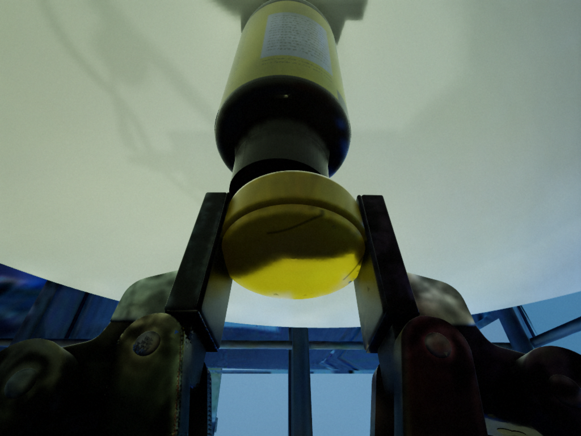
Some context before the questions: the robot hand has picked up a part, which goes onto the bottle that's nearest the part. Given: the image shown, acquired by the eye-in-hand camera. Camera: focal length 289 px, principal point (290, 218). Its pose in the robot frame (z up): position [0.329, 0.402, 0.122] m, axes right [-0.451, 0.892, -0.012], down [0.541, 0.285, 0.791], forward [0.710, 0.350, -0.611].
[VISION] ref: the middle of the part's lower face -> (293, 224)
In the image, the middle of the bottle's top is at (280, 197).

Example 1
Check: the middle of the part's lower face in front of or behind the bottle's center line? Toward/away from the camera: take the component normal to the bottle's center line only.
Behind
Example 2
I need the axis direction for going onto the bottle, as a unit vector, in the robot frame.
[0.00, 0.00, -1.00]
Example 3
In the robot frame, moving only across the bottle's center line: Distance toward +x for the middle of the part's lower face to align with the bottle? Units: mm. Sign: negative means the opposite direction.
-0.3
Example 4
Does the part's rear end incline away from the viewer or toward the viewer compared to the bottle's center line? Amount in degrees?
7° toward
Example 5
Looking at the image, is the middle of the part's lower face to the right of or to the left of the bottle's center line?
Right
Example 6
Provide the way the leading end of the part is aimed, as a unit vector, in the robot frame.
[0.10, 0.06, -0.99]
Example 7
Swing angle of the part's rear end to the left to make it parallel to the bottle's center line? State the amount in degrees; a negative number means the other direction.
0
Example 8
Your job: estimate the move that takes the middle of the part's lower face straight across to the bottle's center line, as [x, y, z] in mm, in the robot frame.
[-0.3, -4.9, 0.0]
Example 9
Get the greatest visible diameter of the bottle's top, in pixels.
102
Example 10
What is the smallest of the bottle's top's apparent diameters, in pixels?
69
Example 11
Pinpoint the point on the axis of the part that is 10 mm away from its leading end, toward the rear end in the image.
(292, 250)
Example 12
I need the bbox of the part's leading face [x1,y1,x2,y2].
[226, 170, 360, 263]
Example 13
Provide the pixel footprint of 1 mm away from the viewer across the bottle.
2.1
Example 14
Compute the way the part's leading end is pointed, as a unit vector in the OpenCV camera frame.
[0.02, -0.71, 0.70]
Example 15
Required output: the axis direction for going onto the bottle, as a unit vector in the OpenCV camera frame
[0.01, -0.79, 0.61]
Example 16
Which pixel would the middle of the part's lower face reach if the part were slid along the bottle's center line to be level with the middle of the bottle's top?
(293, 202)
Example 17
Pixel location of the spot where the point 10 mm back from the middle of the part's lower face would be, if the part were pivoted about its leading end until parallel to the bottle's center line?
(293, 252)
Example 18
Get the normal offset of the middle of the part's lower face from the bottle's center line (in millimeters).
4.9
